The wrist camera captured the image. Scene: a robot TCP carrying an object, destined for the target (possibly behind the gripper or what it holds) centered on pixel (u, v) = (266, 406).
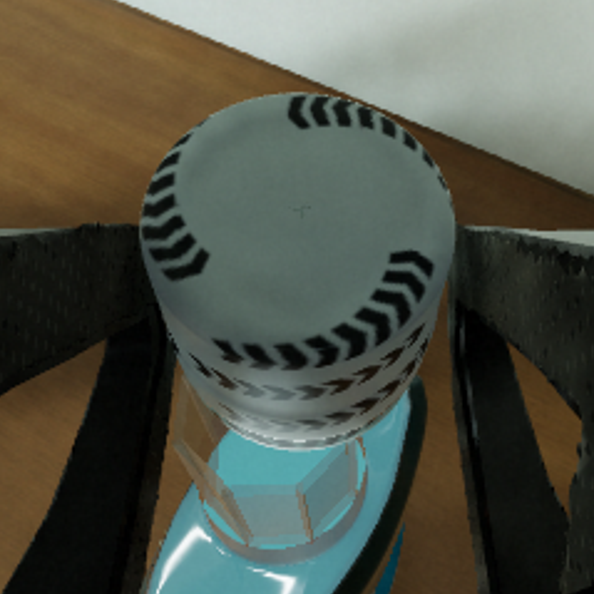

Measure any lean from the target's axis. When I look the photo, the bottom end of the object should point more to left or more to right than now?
right
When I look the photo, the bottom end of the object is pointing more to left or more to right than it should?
left
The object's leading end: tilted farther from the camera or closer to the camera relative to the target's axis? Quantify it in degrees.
9 degrees farther
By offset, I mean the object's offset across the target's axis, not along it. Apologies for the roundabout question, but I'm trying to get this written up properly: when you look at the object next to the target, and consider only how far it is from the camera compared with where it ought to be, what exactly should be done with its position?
Move it closer to the camera
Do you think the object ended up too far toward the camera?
No
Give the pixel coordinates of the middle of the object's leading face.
(303, 336)
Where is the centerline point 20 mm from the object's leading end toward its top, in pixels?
(302, 272)
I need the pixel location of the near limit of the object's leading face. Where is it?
(326, 449)
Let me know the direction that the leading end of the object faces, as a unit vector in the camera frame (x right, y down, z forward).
[-0.08, 0.45, 0.89]
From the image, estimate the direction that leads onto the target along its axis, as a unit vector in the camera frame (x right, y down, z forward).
[-0.02, 0.58, 0.81]
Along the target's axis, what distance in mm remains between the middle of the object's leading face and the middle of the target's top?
4.7 mm
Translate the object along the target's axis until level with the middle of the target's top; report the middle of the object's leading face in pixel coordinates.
(305, 352)
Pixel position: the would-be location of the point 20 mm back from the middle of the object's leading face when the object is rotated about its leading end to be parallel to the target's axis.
(292, 250)
